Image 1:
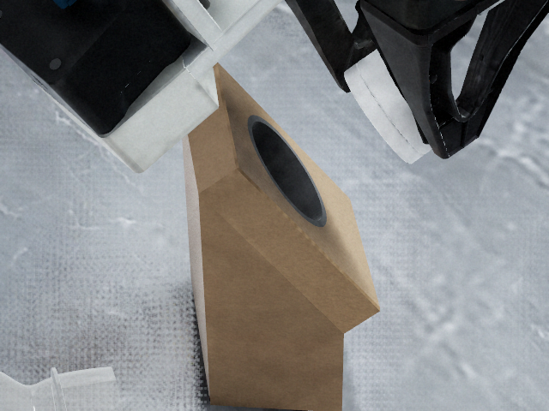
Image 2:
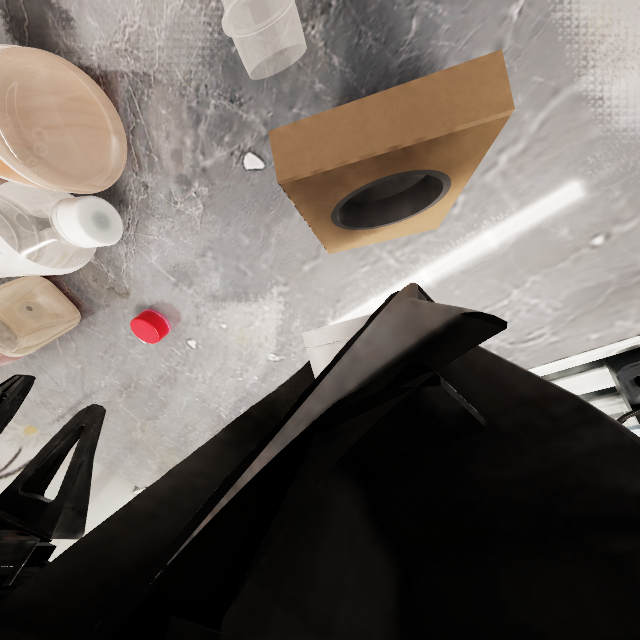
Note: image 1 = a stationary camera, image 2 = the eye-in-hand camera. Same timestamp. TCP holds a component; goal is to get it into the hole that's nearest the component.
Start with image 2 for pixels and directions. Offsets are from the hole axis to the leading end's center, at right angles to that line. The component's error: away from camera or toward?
Toward the camera.

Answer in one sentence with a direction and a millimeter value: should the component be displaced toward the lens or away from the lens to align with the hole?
It should be displaced 10.8 mm away from the lens.

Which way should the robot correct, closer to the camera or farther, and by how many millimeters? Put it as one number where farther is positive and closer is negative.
+10.8 mm

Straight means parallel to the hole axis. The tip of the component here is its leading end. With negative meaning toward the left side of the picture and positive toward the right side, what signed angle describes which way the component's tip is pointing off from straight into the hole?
-5°

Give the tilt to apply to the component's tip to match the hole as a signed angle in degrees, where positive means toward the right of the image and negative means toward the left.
+5°

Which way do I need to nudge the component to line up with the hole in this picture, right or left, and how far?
Right, 17.1 mm

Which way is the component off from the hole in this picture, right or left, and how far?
Left, 17.1 mm
